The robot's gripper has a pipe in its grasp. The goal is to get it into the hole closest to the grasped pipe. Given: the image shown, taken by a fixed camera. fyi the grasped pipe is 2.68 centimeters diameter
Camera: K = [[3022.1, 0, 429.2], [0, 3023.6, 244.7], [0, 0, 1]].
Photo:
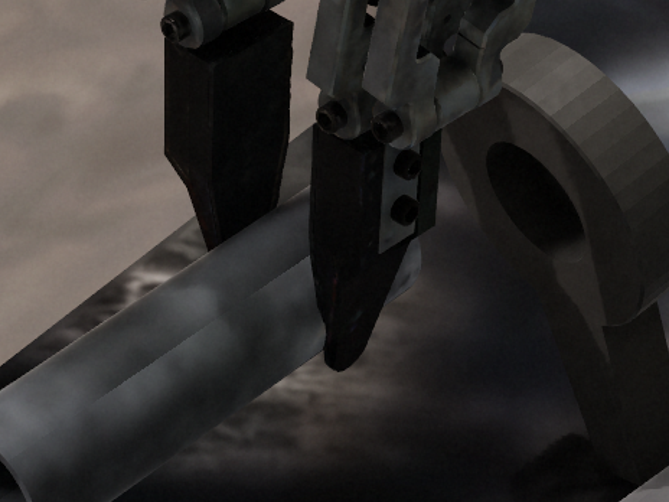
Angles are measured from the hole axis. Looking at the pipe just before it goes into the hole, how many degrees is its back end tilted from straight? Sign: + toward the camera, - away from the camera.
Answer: +14°

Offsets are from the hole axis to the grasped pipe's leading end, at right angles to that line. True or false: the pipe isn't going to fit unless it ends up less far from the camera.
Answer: True

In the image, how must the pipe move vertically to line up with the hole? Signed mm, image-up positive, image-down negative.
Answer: -15 mm

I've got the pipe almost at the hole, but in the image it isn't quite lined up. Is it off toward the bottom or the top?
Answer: top

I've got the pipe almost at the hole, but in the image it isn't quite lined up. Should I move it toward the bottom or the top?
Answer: bottom
